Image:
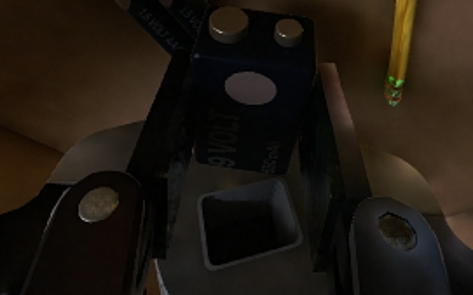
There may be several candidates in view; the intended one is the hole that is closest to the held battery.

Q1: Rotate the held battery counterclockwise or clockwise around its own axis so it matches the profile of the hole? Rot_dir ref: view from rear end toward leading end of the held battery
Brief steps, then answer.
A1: Across its leading end, its midline runs from (200, 136) to (288, 149)
Matched to the hole, that would run from (199, 152) to (286, 134)
So it's rolled about 21° clockwise
So: counterclockwise

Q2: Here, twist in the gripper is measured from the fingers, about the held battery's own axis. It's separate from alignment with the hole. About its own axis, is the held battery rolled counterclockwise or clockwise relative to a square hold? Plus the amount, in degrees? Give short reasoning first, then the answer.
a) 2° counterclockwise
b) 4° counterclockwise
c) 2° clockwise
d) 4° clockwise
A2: Across its leading end, its midline runs from (200, 136) to (288, 149)
Square in the fingers, that would run from (199, 139) to (288, 146)
So it's rolled about 4° clockwise
So: d

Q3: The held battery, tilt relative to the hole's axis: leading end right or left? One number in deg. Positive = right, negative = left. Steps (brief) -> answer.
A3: Leading end at (244, 142)
30 mm back along its center line: (252, 77)
If it were straight, that would be at (254, 77)
The difference has a component of 2.1 px left
At about 4.17 px/mm, that's 2.1 / 4.17 = 0.5 mm
Its rear end leans asin(0.5 / 30) = 1° that way, so its leading end points right
So: 1

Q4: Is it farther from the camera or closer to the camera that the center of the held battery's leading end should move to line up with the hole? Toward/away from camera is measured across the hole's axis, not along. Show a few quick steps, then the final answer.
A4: Leading end at (244, 142), hole at (249, 219)
Gap along the axis ≈ 29.6 mm
Pushed straight in, it lands at (236, 188)
Its miss has a component of 26.8 px farther from the camera
Scale that way ≈ 3.31 px/mm
Offset = 26.8 / 3.31 = 8.1 mm
So: closer
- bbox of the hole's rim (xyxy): [200, 178, 300, 268]
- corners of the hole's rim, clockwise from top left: (200, 197), (281, 178), (300, 241), (209, 268)
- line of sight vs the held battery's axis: 29°
